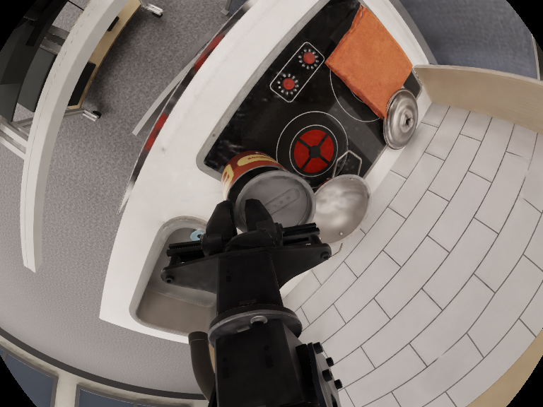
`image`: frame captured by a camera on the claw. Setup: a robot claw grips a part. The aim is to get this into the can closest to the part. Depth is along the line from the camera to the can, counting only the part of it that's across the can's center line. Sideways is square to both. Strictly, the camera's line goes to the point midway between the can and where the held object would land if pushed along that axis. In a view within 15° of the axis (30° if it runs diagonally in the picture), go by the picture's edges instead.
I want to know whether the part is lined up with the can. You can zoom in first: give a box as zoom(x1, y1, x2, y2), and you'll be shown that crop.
zoom(190, 90, 360, 260)
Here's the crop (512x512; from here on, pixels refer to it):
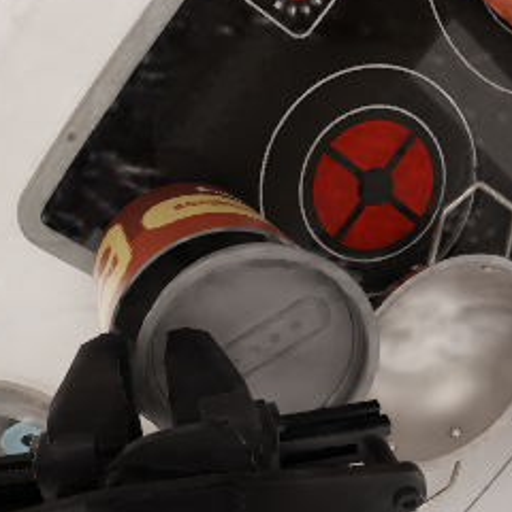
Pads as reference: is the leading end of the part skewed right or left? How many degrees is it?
0 degrees
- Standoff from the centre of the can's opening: 5 mm
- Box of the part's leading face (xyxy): [141, 241, 361, 439]
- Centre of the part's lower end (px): (254, 348)
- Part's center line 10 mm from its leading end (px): (261, 366)
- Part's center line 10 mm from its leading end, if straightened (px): (265, 365)
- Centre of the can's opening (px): (224, 339)
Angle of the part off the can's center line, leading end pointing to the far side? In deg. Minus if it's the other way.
4
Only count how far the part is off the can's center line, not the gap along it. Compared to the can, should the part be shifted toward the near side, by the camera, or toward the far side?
Toward the near side, 4 mm.
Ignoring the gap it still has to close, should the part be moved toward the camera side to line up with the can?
Yes
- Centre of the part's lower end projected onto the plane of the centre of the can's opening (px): (248, 339)
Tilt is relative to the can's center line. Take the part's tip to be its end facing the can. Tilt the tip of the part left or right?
Left
